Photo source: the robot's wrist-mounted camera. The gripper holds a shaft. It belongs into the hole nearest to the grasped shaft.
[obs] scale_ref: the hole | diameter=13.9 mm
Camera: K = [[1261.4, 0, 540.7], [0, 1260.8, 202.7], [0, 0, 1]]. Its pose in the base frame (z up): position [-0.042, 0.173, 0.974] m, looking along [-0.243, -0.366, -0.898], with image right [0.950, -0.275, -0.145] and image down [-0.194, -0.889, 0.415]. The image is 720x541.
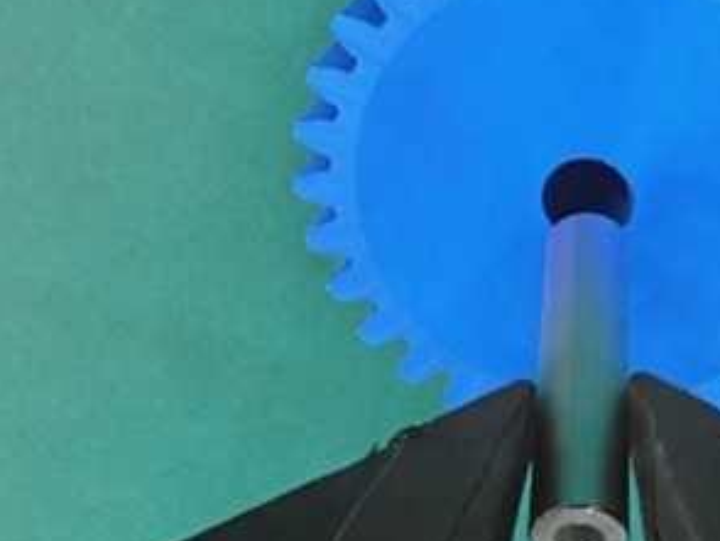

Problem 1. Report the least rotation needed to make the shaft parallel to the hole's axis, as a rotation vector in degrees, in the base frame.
[-15, -1, 0]
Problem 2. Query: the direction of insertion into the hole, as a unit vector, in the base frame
[0.00, 0.00, -1.00]
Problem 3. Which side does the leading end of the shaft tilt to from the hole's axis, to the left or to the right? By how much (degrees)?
left, 8 deg
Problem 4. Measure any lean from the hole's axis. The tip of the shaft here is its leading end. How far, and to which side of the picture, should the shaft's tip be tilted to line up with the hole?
8° to the right
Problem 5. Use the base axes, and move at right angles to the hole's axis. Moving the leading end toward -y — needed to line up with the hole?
no
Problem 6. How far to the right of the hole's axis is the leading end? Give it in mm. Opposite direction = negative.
+1.7
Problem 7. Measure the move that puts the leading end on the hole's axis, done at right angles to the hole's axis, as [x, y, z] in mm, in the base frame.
[-1.5, 0.8, 0.0]
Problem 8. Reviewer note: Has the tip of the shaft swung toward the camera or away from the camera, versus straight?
The tip has swung 13° toward the camera.
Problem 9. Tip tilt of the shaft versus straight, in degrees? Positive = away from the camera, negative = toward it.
-13°
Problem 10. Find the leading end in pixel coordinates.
(587, 243)
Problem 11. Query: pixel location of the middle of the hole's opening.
(587, 200)
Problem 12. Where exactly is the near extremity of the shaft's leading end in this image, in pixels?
(597, 212)
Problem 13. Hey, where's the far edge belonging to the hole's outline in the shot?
(577, 238)
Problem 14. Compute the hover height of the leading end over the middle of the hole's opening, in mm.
14.3 mm
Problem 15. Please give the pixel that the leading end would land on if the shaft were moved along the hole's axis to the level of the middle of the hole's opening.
(597, 203)
